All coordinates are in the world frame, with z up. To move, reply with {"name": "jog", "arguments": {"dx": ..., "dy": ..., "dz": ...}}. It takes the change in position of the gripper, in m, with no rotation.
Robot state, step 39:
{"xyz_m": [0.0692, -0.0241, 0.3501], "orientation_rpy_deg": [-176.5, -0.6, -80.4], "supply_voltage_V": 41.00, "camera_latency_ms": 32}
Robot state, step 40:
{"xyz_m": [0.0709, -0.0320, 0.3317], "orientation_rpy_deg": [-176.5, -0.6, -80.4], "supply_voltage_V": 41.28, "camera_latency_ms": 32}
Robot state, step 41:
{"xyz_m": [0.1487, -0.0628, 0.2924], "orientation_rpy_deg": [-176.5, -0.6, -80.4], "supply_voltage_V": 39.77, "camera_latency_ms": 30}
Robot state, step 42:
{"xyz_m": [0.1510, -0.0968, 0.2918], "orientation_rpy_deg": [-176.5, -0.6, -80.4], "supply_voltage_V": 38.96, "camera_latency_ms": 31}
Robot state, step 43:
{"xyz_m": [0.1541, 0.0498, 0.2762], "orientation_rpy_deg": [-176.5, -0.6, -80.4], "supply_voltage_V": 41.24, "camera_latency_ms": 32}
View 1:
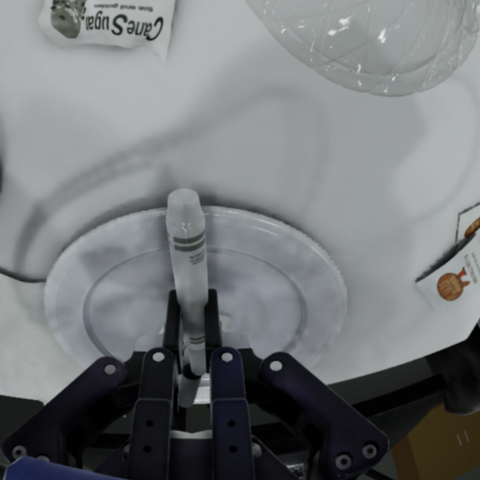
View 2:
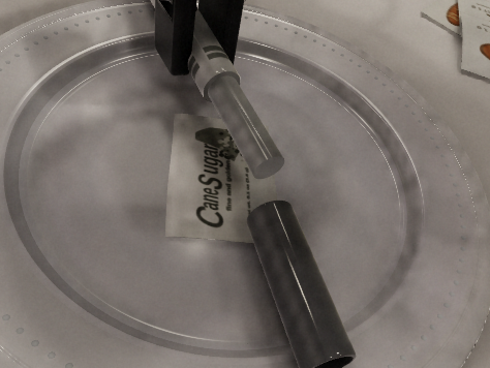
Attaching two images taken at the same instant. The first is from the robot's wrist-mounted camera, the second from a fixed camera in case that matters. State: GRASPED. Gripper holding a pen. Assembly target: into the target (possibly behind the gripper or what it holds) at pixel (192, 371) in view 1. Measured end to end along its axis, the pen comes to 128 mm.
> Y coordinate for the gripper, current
0.0498 m
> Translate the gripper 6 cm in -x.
{"name": "jog", "arguments": {"dx": -0.0600, "dy": 0.0000, "dz": 0.0000}}
